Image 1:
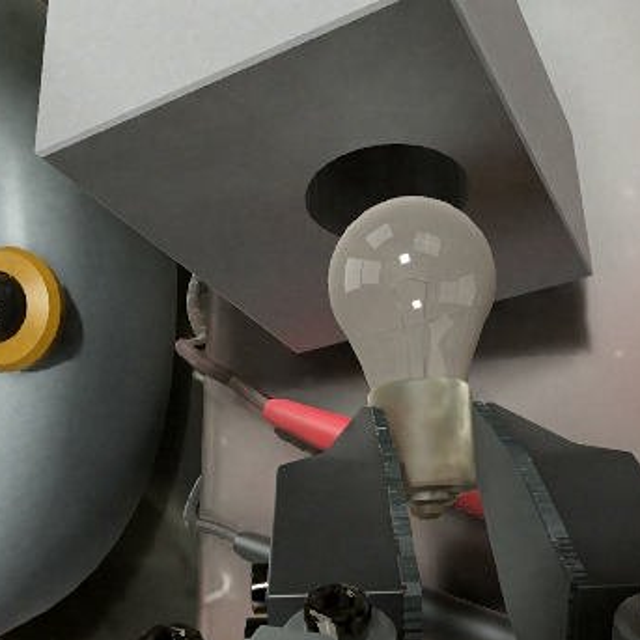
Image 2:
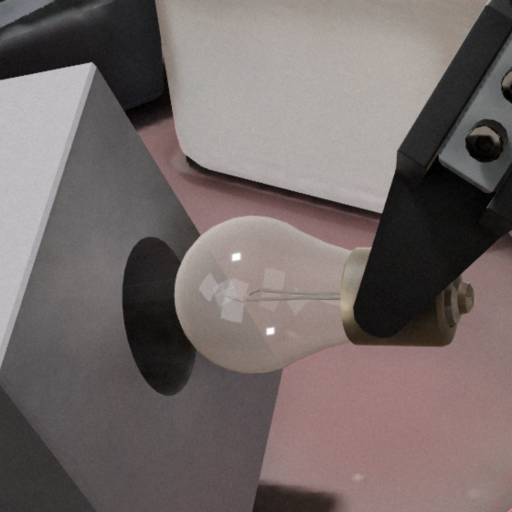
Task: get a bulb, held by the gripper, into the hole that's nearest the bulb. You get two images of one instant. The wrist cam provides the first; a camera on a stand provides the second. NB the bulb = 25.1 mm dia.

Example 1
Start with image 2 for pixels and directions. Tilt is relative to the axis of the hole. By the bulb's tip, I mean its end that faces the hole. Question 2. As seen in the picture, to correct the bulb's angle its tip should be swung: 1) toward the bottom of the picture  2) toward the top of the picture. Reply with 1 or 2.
1
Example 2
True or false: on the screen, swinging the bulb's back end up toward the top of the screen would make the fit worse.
False
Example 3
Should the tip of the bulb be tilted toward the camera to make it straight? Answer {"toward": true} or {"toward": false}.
{"toward": false}
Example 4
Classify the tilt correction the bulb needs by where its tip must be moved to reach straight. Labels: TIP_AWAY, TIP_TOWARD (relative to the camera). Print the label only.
TIP_AWAY
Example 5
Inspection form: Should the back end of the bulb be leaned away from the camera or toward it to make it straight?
The back end should be leaned 4° toward the camera.
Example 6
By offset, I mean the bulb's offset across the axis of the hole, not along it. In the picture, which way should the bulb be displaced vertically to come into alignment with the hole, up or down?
Down
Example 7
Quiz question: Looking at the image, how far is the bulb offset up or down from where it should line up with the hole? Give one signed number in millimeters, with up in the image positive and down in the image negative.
+3 mm
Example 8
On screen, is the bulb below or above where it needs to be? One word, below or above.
above
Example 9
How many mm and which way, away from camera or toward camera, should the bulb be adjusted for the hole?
2 mm toward the camera.
